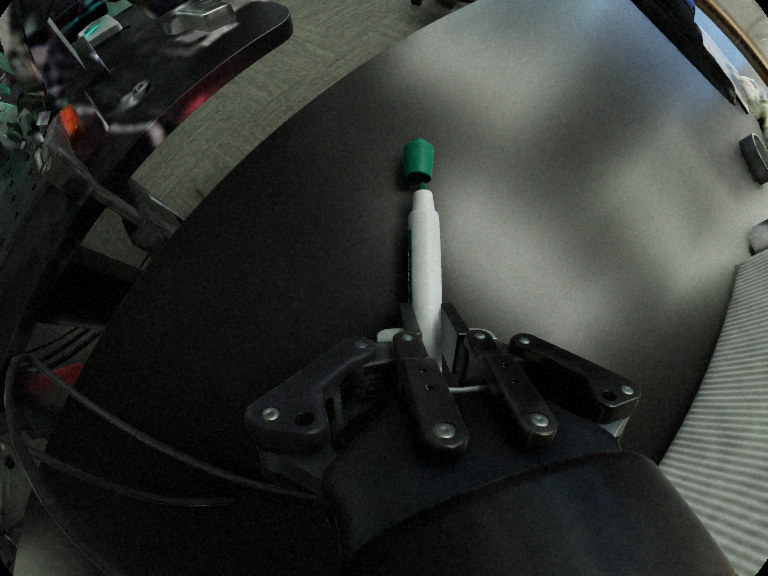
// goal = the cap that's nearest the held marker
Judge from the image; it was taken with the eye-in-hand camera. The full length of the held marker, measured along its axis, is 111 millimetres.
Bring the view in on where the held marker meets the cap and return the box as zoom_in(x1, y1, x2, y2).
zoom_in(380, 160, 480, 260)
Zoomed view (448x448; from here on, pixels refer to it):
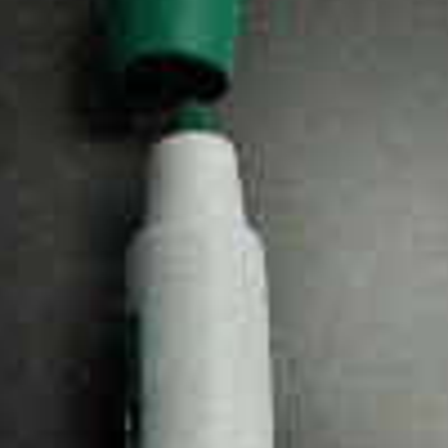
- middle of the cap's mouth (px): (168, 82)
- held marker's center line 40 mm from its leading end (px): (198, 385)
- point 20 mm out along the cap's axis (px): (157, 214)
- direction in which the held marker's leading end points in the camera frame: [0.02, -0.98, 0.20]
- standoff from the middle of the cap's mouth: 3.3 mm
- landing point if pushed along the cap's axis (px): (192, 84)

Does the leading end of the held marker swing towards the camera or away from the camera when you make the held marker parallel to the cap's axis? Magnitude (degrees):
0 degrees

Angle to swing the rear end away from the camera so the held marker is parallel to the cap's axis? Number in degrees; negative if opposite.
0

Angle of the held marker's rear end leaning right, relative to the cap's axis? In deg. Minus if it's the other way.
5
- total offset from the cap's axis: 3.2 mm
